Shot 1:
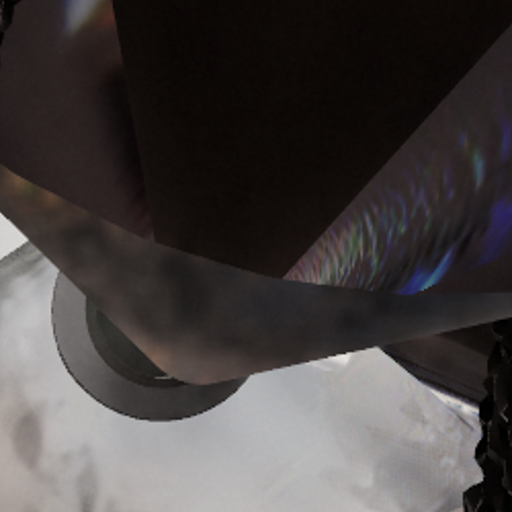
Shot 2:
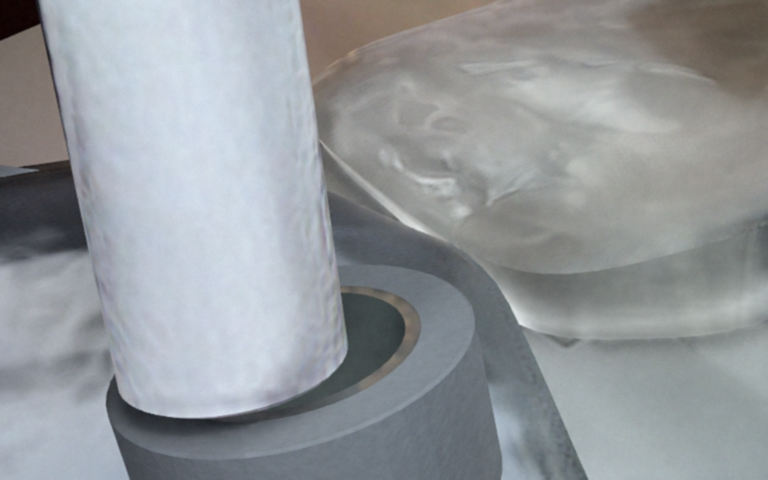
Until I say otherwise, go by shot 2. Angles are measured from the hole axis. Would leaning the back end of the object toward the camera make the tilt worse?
No
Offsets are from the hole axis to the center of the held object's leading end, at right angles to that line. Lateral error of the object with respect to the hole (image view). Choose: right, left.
Left
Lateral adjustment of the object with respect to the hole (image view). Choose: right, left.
Right
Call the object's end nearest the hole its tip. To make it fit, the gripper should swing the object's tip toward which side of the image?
Right
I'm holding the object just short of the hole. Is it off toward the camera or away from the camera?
It's off toward the camera.
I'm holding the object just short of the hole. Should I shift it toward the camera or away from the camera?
I should shift it away from the camera.
